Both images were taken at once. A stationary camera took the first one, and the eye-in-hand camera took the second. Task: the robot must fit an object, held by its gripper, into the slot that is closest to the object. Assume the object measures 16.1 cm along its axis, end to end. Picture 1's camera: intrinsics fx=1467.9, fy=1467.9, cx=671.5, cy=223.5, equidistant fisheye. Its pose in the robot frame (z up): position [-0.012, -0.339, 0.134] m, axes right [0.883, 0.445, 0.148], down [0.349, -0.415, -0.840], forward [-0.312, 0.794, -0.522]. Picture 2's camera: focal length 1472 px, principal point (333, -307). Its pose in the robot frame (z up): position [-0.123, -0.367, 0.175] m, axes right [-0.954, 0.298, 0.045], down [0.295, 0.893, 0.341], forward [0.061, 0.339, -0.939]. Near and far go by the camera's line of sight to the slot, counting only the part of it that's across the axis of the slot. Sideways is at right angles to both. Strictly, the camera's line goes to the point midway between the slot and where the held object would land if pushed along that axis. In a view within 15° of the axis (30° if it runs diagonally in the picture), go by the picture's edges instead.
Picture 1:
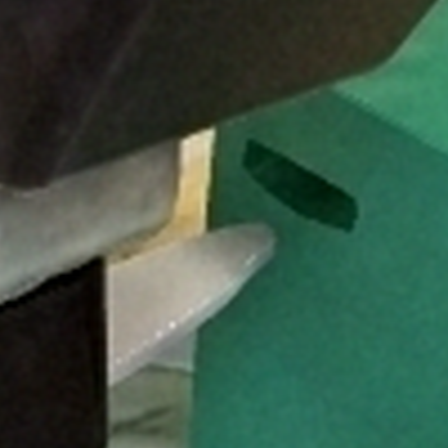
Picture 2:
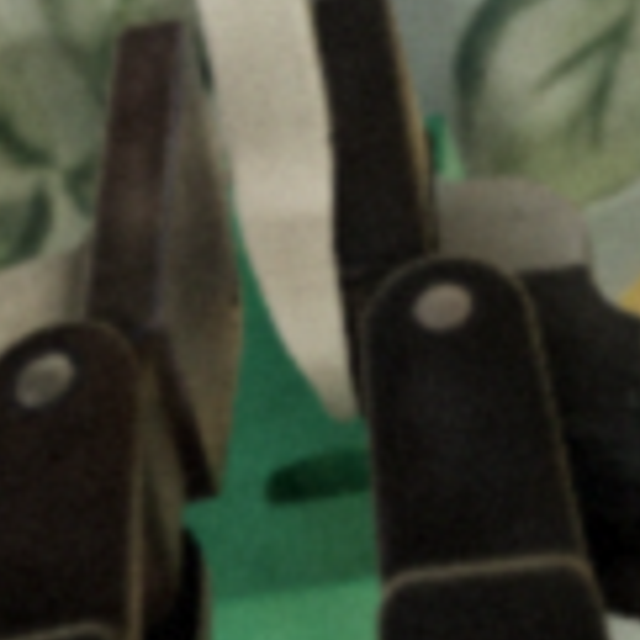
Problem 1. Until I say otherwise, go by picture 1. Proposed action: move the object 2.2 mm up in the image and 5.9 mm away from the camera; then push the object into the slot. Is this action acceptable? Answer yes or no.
No. That move goes the wrong way. Swing the object's rear end 4 deg down in the image and 5 deg toward the camera, pivoting on its leading end. Move the object 2.2 mm up in the image and 5.9 mm toward the camera. Then push it straight in.
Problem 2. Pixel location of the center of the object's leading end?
(267, 236)
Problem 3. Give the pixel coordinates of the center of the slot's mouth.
(298, 189)
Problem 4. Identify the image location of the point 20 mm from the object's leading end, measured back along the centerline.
(113, 322)
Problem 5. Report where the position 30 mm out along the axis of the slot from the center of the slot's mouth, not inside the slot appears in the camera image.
(79, 331)
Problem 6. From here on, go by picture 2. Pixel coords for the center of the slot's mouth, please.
(332, 473)
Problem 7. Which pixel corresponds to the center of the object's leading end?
(347, 411)
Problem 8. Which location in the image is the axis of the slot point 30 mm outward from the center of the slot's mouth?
(240, 254)
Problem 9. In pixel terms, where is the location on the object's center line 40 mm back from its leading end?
(272, 99)
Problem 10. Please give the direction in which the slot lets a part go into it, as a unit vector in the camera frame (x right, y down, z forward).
[0.30, 0.89, 0.34]
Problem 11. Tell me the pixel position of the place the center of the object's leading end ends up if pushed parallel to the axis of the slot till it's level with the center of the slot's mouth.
(352, 422)
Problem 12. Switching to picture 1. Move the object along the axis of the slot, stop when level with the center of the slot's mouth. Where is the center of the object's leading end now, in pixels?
(278, 229)
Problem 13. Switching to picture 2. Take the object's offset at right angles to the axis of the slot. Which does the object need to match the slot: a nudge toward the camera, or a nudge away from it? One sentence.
It needs a nudge toward the camera.
